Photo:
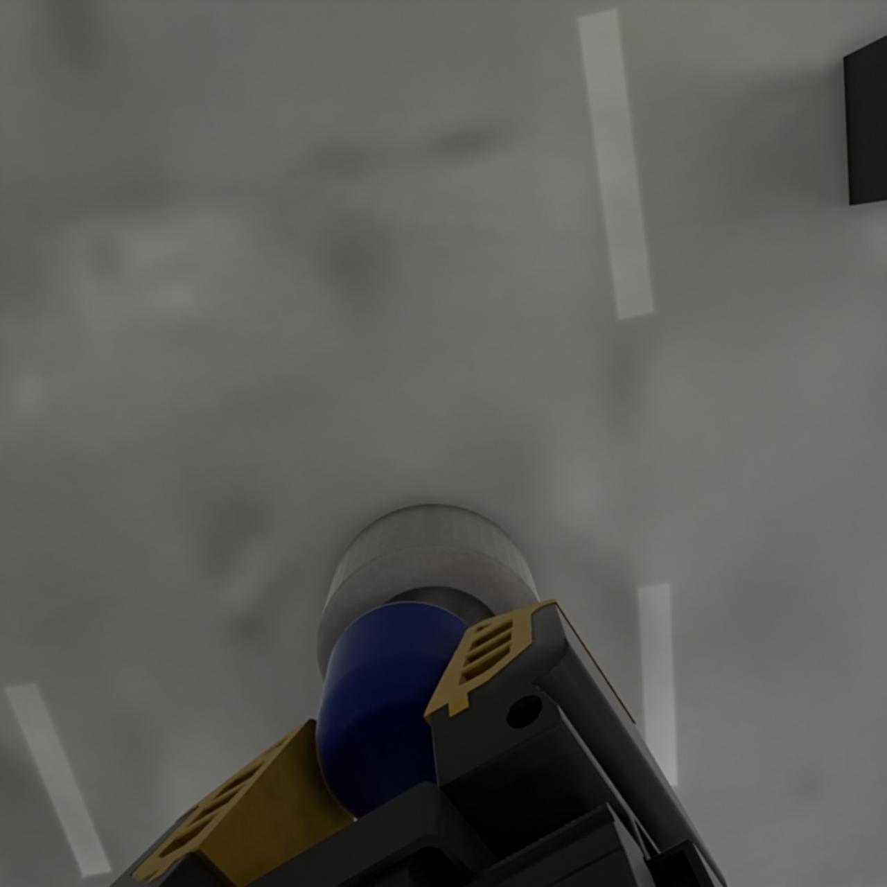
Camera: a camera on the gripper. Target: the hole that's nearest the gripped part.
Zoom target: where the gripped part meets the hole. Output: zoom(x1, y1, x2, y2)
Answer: zoom(200, 517, 570, 887)
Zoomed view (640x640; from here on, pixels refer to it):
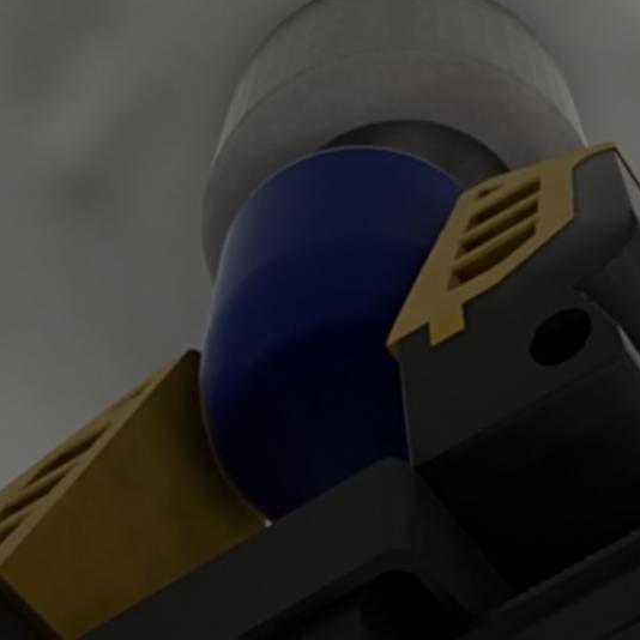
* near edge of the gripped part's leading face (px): (360, 141)
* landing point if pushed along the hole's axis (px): (362, 207)
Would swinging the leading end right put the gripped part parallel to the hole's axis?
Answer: yes
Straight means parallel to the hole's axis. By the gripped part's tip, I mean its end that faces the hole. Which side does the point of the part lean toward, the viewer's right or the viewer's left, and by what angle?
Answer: The viewer's left, 2°
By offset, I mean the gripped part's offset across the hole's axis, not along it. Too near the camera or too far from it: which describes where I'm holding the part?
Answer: Too near the camera.
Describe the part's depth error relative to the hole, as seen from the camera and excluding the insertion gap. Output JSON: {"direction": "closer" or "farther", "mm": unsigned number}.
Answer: {"direction": "closer", "mm": 5.1}
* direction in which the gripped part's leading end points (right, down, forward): [-0.05, -0.25, 0.97]
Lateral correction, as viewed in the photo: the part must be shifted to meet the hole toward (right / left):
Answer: Right
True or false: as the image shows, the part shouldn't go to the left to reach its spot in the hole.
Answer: True
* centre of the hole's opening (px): (403, 233)
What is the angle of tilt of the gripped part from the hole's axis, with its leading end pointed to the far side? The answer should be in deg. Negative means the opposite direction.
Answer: 0
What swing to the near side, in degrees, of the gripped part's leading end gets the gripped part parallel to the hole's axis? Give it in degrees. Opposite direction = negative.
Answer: 0
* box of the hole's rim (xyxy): [278, 119, 529, 341]
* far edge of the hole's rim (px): (401, 342)
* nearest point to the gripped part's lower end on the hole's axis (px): (404, 291)
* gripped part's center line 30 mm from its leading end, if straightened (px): (353, 392)
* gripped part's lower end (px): (359, 263)
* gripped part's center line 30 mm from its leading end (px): (359, 391)
